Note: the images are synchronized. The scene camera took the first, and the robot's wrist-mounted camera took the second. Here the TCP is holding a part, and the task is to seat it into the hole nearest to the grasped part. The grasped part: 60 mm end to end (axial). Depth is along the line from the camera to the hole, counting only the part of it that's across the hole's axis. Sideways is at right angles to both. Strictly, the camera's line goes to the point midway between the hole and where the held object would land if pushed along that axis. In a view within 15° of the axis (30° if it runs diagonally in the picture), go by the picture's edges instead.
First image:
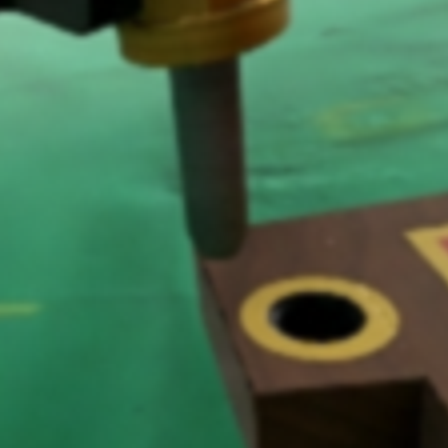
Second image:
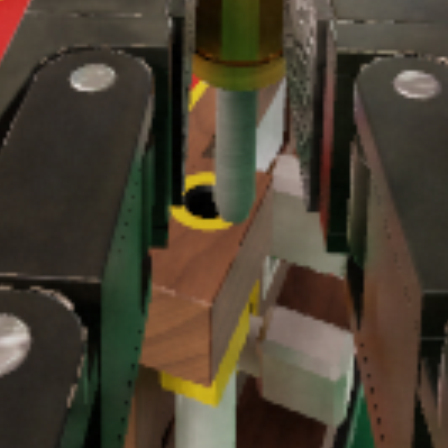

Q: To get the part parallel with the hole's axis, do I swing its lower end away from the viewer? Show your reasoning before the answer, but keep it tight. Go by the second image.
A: Lower end at (233, 216)
30 mm back along its center line: (239, 26)
If it were straight, that would be at (238, 29)
The difference has a component of 3.2 px away from the viewer
At about 3.5 px/mm, that's 3.2 / 3.5 = 0.9 mm
Its upper end leans asin(0.9 / 30) = 2° that way, so its lower end points toward the viewer
Answer: yes

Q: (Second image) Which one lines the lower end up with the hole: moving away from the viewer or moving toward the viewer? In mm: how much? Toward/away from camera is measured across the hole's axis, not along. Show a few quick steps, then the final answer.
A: The second image: lower end at (233, 216), hole at (208, 200)
The first image: lower end at (219, 251), hole at (315, 315)
Let g be the gap along the axis, d the offset away from the second image's camera, and s the offset to the right in the second image
s ≈ 4.0 mm
In the second image it looks -2.0 mm out along the axis: 0.78 g + 0.62 d - 0.01 s = -2.0
In the first image it looks 6.7 mm out along the axis: 0.78 g - 0.5 d - 0.36 s = 6.7
Solving: g = 4.7 mm, d = -9.0 mm
Answer: away, 9.0 mm

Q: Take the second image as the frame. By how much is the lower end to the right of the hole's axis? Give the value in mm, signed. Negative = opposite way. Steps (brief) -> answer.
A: Lower end at (233, 216), hole at (208, 200)
Gap along the axis ≈ 4.6 mm
Pushed straight in, it lands at (233, 243)
Its miss has a component of 25.9 px to the right
Scale that way ≈ 6.48 px/mm
Offset = 25.9 / 6.48 = 4.0 mm
Answer: 4.0
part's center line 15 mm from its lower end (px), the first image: (208, 126)
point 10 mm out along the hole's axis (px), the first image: (312, 231)
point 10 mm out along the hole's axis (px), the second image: (209, 144)
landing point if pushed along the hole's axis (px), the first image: (222, 285)

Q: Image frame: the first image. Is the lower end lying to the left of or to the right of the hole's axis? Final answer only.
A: left

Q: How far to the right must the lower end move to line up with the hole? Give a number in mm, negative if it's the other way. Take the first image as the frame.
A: 8.2

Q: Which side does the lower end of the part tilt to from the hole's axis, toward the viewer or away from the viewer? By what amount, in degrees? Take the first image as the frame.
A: away, 2°
